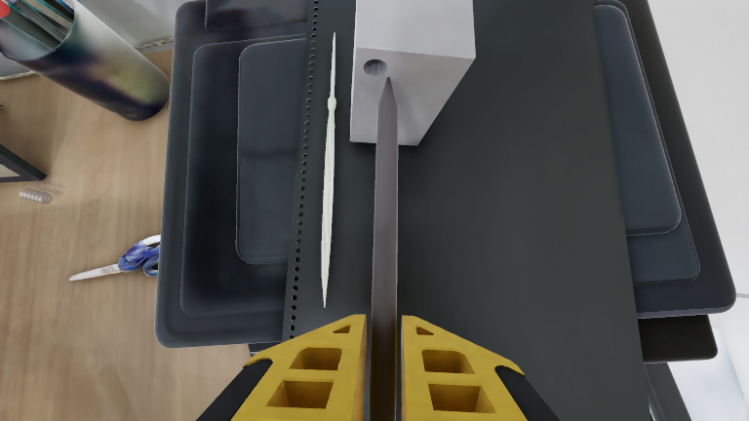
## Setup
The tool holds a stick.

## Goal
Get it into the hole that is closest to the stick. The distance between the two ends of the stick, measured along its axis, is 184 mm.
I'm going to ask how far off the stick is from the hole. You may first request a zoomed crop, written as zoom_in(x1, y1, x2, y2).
zoom_in(330, 50, 440, 160)
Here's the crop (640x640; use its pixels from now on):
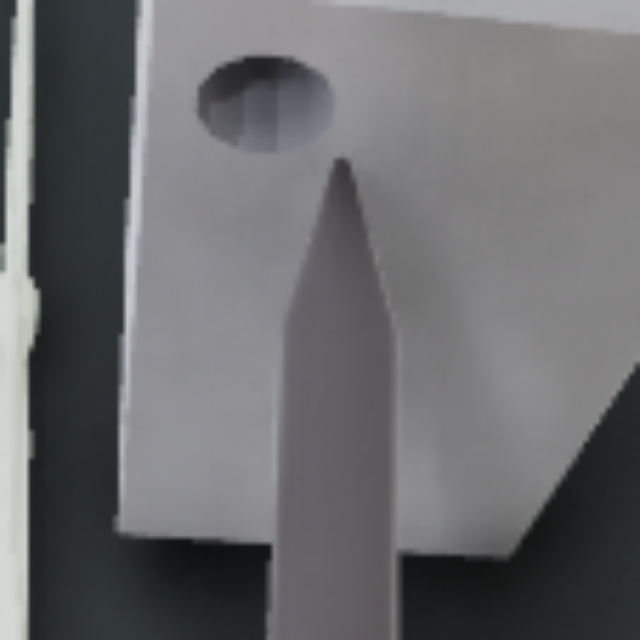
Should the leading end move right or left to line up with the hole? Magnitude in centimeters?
0.53 cm left
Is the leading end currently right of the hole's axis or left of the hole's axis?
Right
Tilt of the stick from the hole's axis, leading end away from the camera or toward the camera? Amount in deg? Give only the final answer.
3.8° away
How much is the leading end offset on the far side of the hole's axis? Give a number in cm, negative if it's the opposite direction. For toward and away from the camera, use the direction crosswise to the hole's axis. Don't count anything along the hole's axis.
+0.26
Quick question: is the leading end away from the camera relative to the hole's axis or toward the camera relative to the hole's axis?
Away
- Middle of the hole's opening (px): (265, 106)
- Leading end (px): (341, 158)
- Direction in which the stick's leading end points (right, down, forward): [0.03, -0.97, 0.24]
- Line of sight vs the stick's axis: 49.8°
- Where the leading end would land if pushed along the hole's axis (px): (341, 131)
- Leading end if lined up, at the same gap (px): (265, 133)
